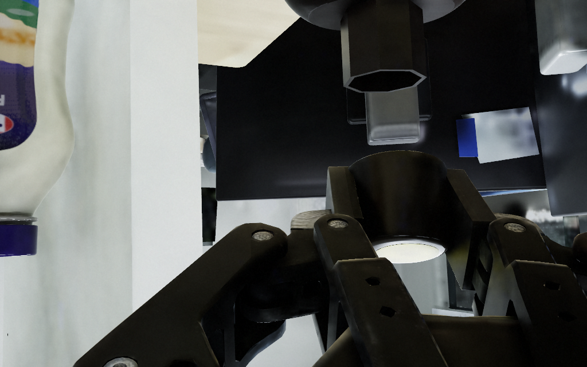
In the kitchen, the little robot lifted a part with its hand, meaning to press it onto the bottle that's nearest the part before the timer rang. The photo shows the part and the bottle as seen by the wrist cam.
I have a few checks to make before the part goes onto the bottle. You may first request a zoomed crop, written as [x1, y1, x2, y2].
[230, 0, 500, 270]
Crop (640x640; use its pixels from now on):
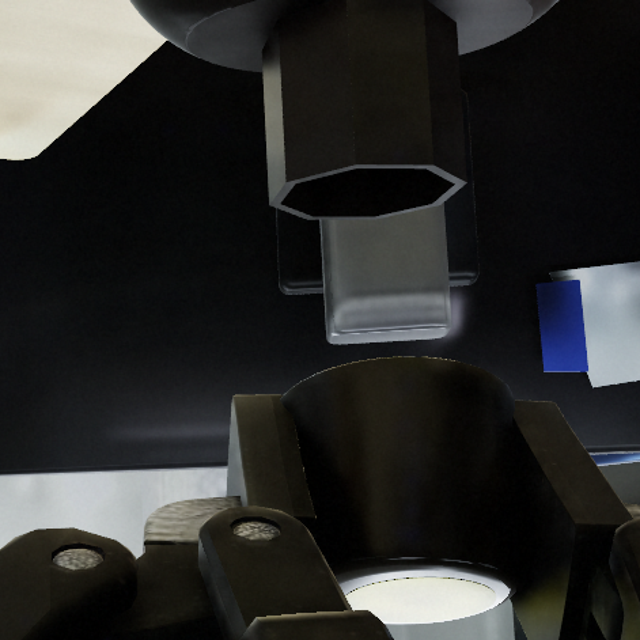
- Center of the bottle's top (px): (366, 194)
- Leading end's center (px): (392, 410)
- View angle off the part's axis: 65°
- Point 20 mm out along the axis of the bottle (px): (374, 339)
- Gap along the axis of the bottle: 29.2 mm
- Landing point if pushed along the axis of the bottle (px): (380, 201)
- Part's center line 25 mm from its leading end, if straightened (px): (402, 596)

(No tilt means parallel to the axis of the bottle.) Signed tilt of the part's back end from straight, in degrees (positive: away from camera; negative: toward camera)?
-19°

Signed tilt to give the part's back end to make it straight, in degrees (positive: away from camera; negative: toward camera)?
+19°

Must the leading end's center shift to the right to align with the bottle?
No

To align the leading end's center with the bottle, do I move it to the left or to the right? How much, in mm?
Left, 1.8 mm

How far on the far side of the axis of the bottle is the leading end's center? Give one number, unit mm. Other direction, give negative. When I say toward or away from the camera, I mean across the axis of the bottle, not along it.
4.0
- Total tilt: 19°
